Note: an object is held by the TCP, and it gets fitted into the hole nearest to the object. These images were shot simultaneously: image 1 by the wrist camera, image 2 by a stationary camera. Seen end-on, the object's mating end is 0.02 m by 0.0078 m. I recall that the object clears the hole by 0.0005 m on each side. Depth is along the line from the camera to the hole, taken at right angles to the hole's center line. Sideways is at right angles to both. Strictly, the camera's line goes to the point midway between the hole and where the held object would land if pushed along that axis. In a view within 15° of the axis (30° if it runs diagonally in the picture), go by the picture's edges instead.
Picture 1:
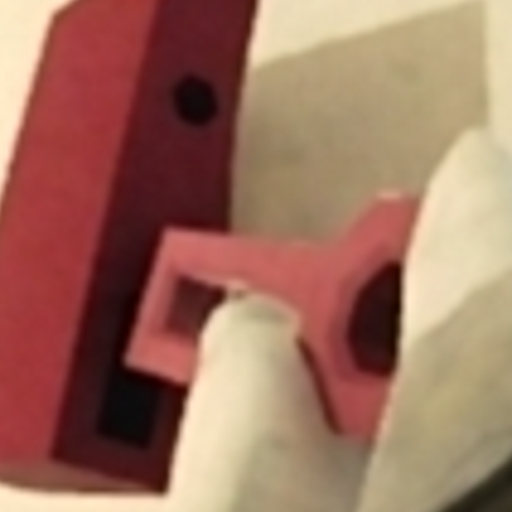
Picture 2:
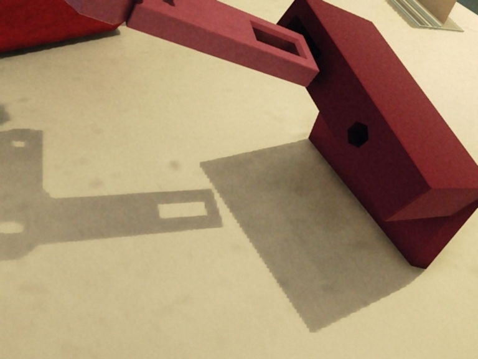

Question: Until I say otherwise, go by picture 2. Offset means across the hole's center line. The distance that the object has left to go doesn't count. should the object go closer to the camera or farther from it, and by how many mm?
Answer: farther from the camera, 8.1 mm

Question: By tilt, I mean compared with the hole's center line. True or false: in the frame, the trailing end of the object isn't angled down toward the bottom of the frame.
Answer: True

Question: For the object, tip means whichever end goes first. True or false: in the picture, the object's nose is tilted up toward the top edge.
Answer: False

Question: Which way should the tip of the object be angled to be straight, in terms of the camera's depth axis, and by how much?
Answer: Away from the camera, 13.2°

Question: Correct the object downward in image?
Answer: No

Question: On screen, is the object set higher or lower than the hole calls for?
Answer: lower
